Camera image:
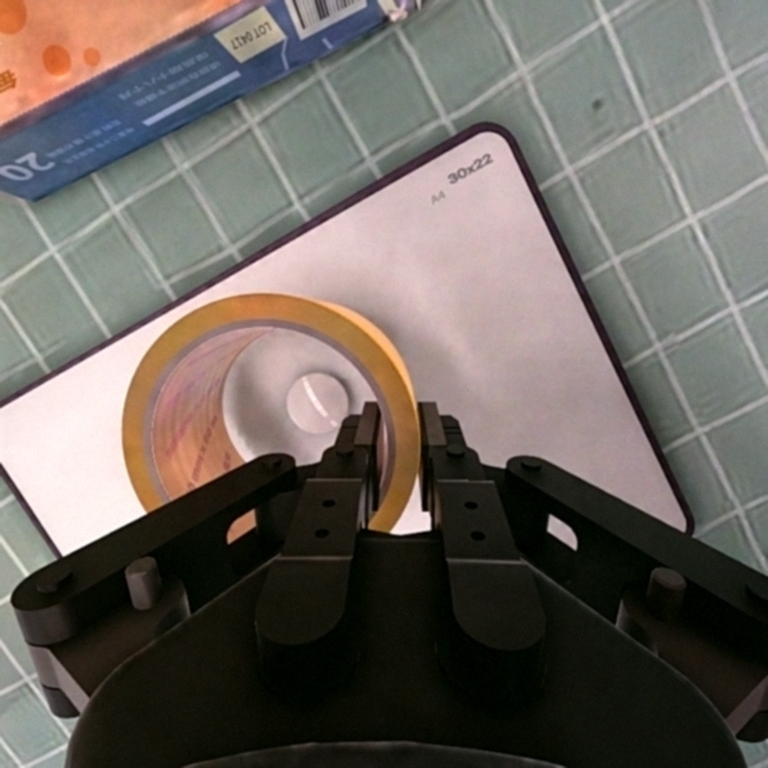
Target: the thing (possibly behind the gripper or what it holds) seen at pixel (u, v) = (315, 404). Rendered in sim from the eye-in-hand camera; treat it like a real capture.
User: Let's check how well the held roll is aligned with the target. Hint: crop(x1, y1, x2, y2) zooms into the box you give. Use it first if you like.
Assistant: crop(150, 230, 490, 570)
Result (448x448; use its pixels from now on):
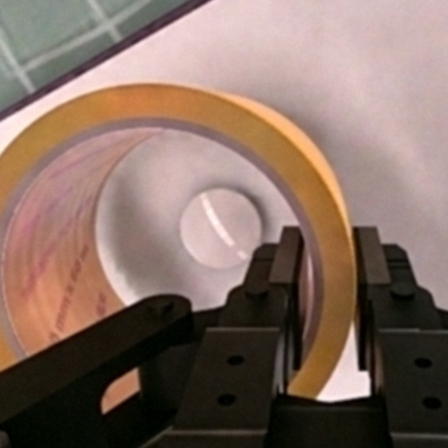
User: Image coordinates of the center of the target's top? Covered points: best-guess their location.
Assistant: x=218, y=230
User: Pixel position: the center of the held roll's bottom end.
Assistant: x=206, y=236
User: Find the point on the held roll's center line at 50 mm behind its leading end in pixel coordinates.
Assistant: x=163, y=279
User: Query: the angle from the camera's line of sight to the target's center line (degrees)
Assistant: 16°
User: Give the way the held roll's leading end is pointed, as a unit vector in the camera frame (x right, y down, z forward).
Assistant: [0.04, -0.16, 0.99]
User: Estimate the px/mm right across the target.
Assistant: 2.8
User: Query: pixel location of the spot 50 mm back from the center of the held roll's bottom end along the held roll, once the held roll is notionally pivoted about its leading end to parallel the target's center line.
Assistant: x=163, y=277
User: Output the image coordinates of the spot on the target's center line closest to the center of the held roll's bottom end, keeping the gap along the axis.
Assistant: x=212, y=236
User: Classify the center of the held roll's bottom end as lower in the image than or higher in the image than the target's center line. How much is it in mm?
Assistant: 0.0 mm
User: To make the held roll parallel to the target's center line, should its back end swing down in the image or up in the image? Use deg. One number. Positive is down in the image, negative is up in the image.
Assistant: -1
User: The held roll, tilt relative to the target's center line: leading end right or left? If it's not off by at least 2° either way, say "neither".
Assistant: neither
